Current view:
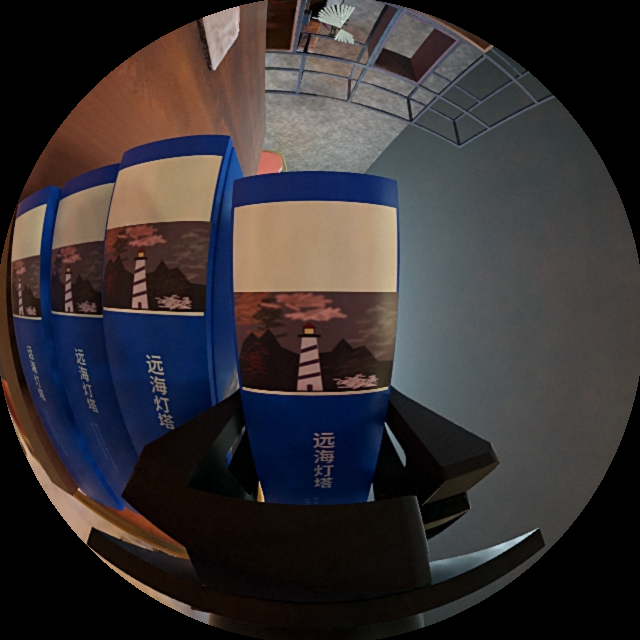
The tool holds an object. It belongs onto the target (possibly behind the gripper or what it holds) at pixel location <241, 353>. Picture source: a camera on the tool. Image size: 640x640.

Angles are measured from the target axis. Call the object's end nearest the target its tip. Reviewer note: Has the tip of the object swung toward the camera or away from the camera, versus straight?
The tip has swung 11° away from the camera.
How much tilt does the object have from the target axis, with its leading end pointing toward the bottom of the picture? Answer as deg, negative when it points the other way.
1
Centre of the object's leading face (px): (280, 387)
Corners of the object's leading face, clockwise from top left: (233, 179), (289, 244), (295, 432), (282, 552)
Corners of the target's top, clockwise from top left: (230, 134), (260, 224), (254, 415), (243, 534)
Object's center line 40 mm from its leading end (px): (337, 387)
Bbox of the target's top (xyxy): [230, 134, 260, 534]
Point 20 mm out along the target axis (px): (269, 354)
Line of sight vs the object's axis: 81 degrees
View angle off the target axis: 81 degrees
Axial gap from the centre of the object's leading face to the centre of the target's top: 28 mm
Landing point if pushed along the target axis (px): (240, 385)
